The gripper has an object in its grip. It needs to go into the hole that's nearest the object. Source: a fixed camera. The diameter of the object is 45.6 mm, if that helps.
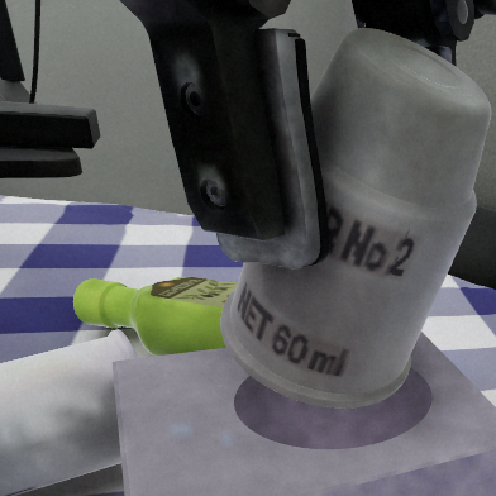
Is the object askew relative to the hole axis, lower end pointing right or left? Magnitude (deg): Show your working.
Lower end at [321, 340]
50 mm back along its center line: [388, 163]
If it were straight, that would be at [312, 125]
The difference has a component of 72.9 px right
At about 5.08 px/mm, that's 72.9 / 5.08 = 14.4 mm
Its back end leans asin(14.4 / 50) = 17° that way, so its lower end points left
=> Left, 17°

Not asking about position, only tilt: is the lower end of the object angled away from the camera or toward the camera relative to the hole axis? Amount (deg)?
Away, 16°

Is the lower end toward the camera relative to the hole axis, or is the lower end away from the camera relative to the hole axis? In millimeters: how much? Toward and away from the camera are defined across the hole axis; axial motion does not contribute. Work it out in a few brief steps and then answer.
Lower end at [321, 340], hole at [337, 393]
Gap along the axis ≈ 12.6 mm
Pushed straight in, it lands at [323, 383]
Its miss has a component of 10.9 px away from the camera
Scale that way ≈ 1.97 px/mm
Offset = 10.9 / 1.97 = 5.5 mm
=> Away, 5.5 mm

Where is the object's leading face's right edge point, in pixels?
[408, 357]

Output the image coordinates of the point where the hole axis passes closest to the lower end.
[336, 349]

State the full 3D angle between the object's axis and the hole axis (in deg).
23°
